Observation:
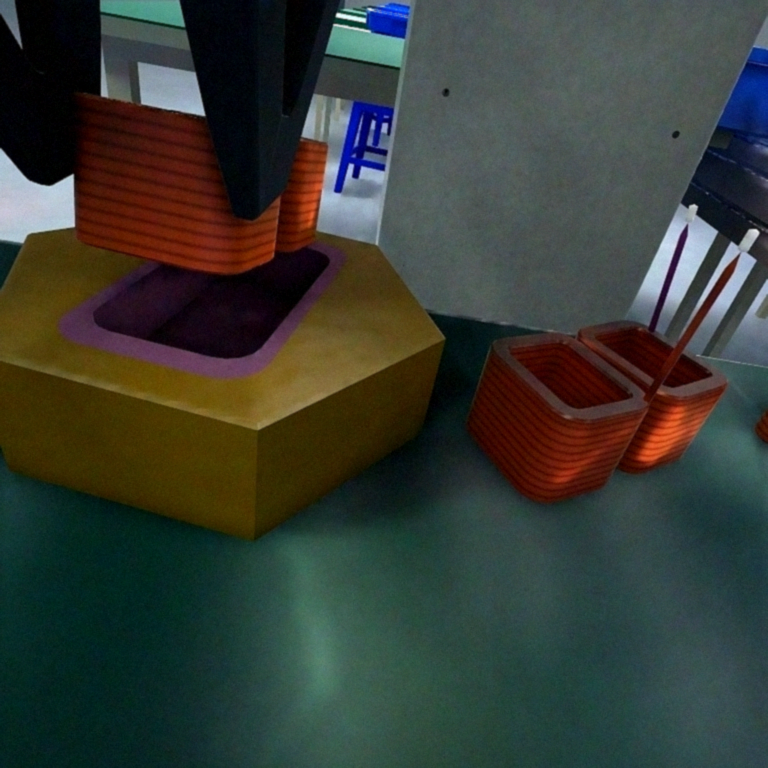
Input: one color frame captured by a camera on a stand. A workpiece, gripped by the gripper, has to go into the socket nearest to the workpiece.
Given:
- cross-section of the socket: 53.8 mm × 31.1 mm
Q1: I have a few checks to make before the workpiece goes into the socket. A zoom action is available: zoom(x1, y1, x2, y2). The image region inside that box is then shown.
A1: zoom(0, 90, 450, 540)
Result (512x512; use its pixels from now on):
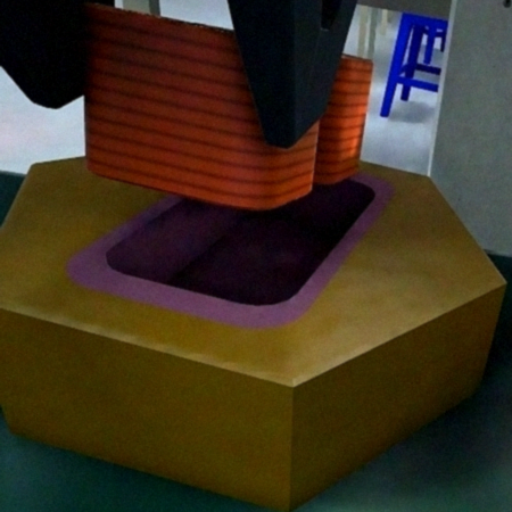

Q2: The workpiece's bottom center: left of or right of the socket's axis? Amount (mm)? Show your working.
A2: Bottom at (245, 171), socket at (261, 219)
Gap along the axis ≈ 7.4 mm
Pushed straight in, it lands at (246, 208)
Its miss has a component of 14.8 px left
Scale that way ≈ 5.61 px/mm
Offset = 14.8 / 5.61 = 2.6 mm
Answer: 2.6 mm left

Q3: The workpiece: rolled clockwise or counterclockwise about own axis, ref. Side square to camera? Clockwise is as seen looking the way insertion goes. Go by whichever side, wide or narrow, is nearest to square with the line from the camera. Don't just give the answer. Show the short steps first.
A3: Across its bottom, its midline runs from (168, 153) to (324, 189)
Square to the camera, that would run from (155, 158) to (328, 183)
So it's rolled about 25° clockwise
Answer: Clockwise

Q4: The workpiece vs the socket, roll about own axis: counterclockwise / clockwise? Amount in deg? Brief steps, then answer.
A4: Across its bottom, its midline runs from (168, 153) to (324, 189)
Matched to the socket, that would run from (168, 153) to (324, 189)
So it's rolled about 0°
Answer: 0 degrees

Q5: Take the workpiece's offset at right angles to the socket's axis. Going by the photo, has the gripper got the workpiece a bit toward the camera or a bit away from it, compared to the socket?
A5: A bit away from the camera, 4.1 mm.

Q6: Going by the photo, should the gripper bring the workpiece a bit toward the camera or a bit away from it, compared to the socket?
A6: A bit toward the camera, 4.1 mm.

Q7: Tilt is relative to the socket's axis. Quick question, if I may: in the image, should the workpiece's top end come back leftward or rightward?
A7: It should come back 5° leftward.

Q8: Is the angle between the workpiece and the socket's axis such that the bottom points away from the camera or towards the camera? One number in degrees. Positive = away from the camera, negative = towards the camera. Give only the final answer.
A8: -11

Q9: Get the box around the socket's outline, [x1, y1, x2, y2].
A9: [85, 155, 383, 314]

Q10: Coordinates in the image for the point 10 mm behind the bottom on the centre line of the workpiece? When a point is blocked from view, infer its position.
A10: (249, 113)

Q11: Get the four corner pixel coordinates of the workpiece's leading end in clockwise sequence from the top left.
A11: (64, 169), (236, 142), (365, 172), (260, 216)

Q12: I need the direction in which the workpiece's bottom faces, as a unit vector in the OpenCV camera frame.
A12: [-0.19, 0.90, 0.39]

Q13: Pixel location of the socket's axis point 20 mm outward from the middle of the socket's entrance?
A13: (260, 108)

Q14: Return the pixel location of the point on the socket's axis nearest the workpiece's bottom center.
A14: (260, 181)
